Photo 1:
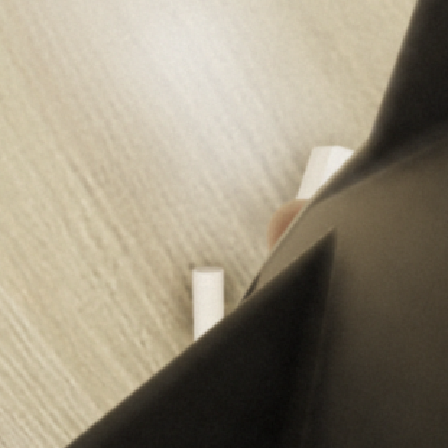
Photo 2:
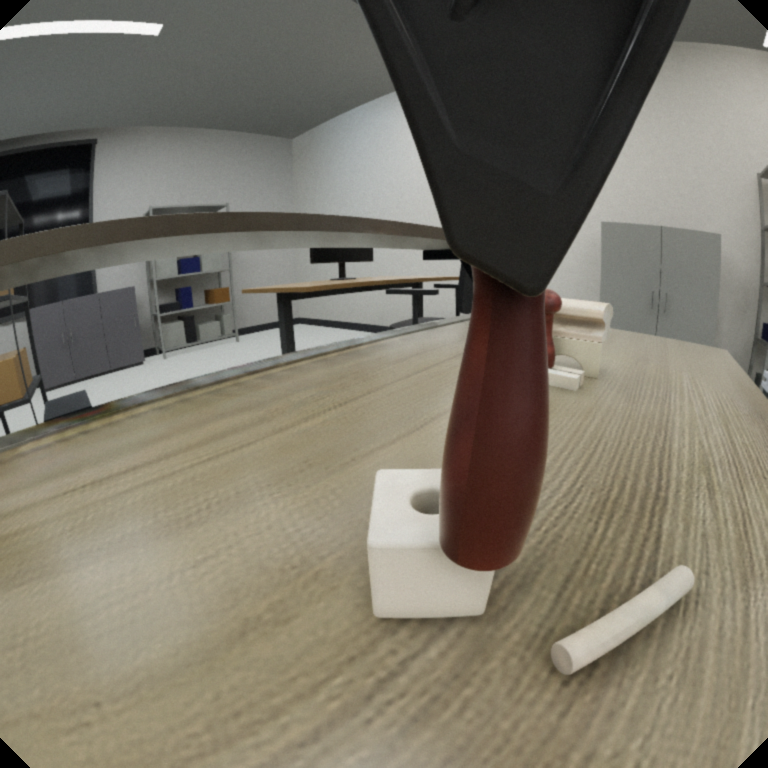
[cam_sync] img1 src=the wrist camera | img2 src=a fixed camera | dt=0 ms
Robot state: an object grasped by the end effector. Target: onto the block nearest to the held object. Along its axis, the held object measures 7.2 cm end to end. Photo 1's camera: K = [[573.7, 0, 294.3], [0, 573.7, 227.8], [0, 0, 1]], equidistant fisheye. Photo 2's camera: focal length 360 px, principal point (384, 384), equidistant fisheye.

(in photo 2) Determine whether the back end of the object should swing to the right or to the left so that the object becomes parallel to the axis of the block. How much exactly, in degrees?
Left, 1°

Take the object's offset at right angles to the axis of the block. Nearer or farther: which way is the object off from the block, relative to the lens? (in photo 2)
Nearer

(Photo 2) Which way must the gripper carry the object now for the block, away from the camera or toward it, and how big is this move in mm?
Away from the camera, 14 mm.
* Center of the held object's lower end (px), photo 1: (301, 233)
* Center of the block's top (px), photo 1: (371, 217)
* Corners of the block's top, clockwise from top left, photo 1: (334, 143), (441, 181), (406, 288), (297, 256)
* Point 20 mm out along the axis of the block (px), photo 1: (397, 227)
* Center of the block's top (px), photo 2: (432, 499)
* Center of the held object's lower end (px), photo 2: (480, 542)
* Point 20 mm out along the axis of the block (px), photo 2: (435, 424)
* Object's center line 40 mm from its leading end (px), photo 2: (507, 347)
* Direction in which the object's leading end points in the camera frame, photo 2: [0.01, 0.95, 0.32]
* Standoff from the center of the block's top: 0 mm
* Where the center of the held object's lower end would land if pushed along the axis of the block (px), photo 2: (480, 543)
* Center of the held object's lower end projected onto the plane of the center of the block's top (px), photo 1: (301, 233)

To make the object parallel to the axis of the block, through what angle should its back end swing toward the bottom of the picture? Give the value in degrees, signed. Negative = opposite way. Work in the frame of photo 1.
-1
